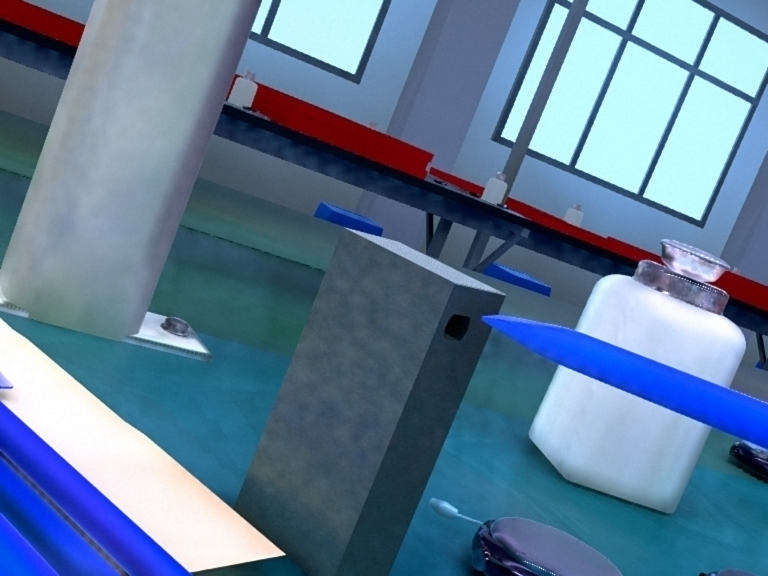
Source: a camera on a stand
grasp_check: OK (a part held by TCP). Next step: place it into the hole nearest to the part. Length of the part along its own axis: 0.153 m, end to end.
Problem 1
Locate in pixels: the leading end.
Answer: (489, 316)
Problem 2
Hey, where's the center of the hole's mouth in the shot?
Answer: (456, 327)
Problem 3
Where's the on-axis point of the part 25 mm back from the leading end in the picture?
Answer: (584, 354)
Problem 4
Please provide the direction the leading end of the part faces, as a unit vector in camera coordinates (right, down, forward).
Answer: [-0.76, -0.31, 0.57]
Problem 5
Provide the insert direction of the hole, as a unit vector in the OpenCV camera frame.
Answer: [-0.70, -0.37, 0.61]
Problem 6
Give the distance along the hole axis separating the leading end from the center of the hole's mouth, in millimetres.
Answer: 8
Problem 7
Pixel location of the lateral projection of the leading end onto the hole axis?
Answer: (483, 342)
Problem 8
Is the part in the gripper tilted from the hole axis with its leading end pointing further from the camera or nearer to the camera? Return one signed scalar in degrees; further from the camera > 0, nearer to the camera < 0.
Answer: -2
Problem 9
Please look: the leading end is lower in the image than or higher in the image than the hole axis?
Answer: higher
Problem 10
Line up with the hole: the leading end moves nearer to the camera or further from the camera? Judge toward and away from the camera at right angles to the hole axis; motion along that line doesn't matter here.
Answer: further
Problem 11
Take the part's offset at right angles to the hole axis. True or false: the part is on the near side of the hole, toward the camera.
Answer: True
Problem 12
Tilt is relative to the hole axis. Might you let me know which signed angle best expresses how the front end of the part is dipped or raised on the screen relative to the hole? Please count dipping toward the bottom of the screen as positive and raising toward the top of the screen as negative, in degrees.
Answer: +5°
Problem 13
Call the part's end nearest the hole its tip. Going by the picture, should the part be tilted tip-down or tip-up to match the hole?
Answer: tip-up
